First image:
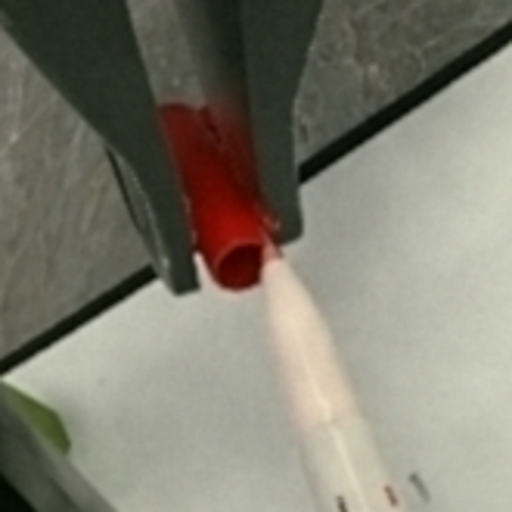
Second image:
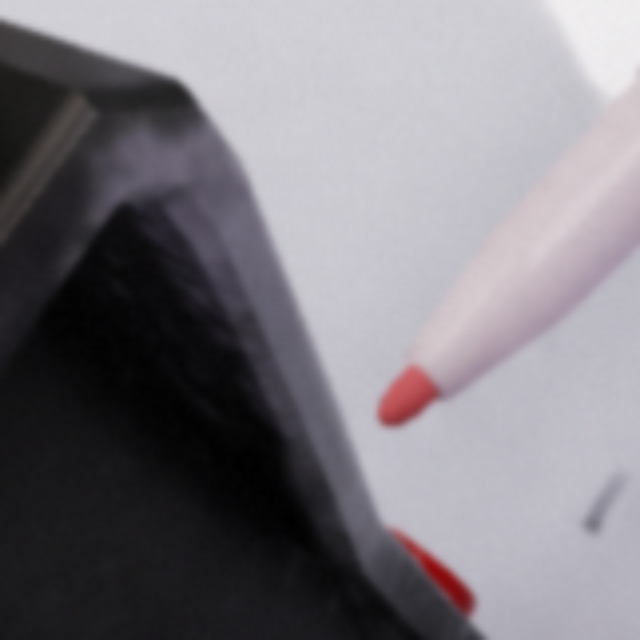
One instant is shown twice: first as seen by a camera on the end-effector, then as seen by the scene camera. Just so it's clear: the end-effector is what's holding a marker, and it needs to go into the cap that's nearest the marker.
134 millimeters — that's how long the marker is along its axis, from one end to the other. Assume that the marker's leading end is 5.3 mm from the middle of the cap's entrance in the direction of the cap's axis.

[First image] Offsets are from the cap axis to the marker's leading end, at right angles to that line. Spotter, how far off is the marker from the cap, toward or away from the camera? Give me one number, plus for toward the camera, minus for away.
+7 mm
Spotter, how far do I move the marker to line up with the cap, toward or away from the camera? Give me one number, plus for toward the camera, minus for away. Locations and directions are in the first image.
-7 mm
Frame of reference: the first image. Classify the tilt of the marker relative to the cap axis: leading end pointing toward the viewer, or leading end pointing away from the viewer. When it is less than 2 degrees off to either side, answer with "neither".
Toward
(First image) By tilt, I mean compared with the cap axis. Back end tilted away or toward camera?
away
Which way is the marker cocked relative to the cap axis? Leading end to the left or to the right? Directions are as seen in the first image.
Right
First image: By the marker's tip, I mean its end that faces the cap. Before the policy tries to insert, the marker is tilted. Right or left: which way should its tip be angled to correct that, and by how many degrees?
Left, 8 degrees
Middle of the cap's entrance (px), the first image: (244, 266)
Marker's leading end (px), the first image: (269, 246)
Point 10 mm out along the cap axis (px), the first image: (266, 310)
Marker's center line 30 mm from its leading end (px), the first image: (329, 420)
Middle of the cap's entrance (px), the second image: (414, 557)
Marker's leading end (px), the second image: (381, 423)
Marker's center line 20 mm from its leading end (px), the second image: (572, 229)
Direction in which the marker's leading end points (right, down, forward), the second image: [-0.71, 0.61, -0.35]
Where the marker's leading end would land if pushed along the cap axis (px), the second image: (336, 487)
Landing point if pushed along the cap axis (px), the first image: (256, 224)
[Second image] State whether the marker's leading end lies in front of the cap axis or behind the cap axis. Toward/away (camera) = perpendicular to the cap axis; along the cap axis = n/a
In front
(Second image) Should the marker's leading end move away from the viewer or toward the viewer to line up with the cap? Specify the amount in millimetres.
Away, 4 mm
